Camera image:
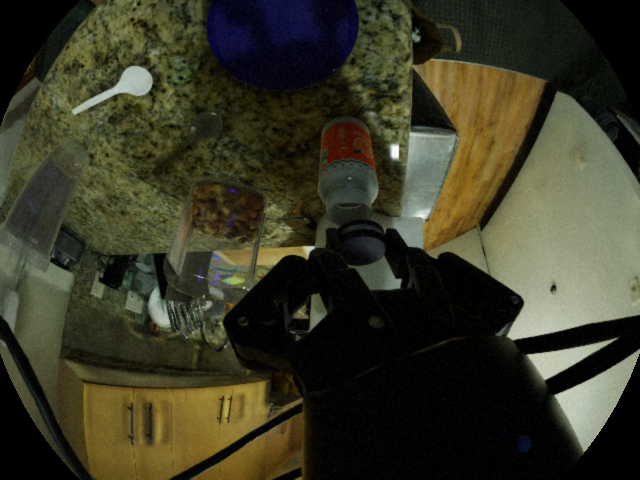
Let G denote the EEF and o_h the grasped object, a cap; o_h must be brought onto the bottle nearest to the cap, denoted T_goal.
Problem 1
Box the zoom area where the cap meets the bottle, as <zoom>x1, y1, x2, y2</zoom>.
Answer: <zoom>280, 160, 400, 280</zoom>
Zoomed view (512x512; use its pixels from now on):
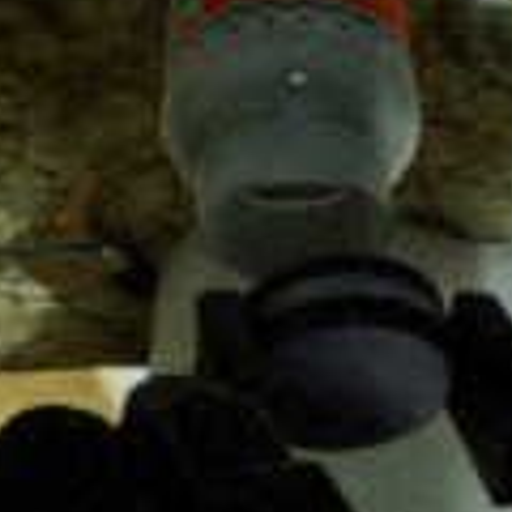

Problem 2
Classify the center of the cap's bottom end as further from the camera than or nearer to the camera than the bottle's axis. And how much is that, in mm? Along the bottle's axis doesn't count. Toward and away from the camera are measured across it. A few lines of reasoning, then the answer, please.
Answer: Leading end at [337, 328], bottle at [294, 234]
Gap along the axis ≈ 14.3 mm
Pushed straight on, it lands at [334, 261]
Its miss has a component of 28.8 px further from the camera
Scale that way ≈ 3.0 px/mm
Offset = 28.8 / 3.0 = 9.6 mm
=> Further, 9.6 mm

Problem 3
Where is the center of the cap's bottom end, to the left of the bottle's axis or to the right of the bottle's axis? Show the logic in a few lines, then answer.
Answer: Leading end at [337, 328], bottle at [294, 234]
Gap along the axis ≈ 14.3 mm
Pushed straight on, it lands at [334, 261]
Its miss has a component of 39.1 px to the right
Scale that way ≈ 5.4 px/mm
Offset = 39.1 / 5.4 = 7.2 mm
=> Right

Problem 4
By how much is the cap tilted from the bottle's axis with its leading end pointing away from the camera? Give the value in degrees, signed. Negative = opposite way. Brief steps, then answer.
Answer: Leading end at [337, 328]
10 mm back along its center line: [343, 371]
If it were straight, that would be at [339, 377]
The difference has a component of 4.8 px nearer to the camera
At about 2.53 px/mm, that's 4.8 / 2.53 = 1.9 mm
Its tail end leans asin(1.9 / 10) = 11° that way, so its leading end points further from the camera
=> 11

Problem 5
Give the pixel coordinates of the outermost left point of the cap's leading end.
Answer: [228, 337]

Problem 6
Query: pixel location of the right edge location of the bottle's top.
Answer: [394, 231]

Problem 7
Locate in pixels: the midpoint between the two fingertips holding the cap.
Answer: [342, 337]

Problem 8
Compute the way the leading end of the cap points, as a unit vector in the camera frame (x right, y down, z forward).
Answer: [0.01, -0.77, 0.64]
